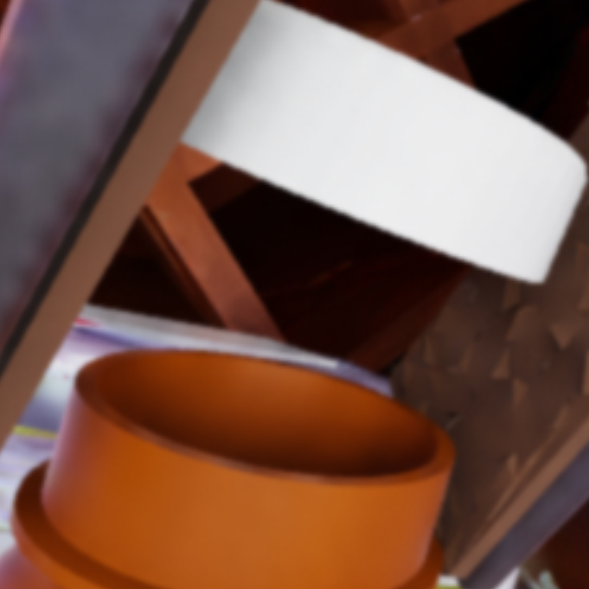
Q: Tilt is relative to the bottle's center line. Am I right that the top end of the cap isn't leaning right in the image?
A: No

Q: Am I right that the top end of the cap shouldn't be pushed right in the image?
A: Yes
